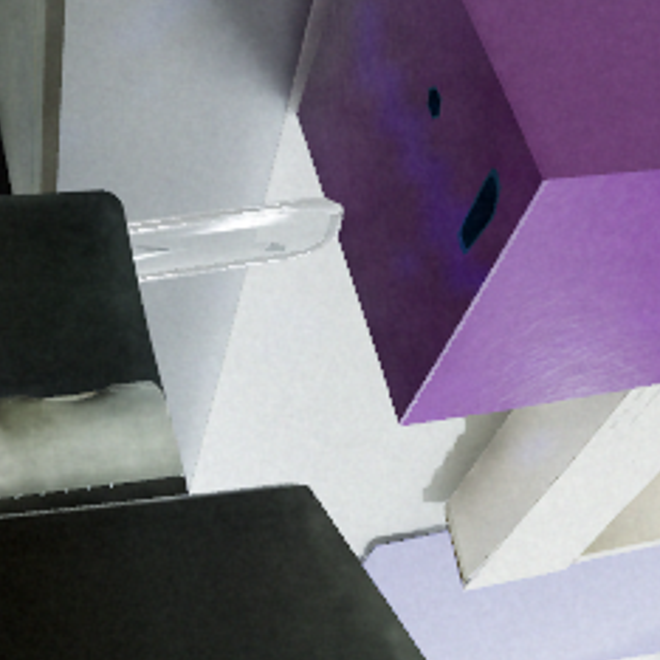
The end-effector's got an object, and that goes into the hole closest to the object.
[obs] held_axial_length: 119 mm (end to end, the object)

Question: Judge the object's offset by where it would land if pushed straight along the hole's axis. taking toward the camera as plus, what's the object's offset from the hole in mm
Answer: +3.6 mm
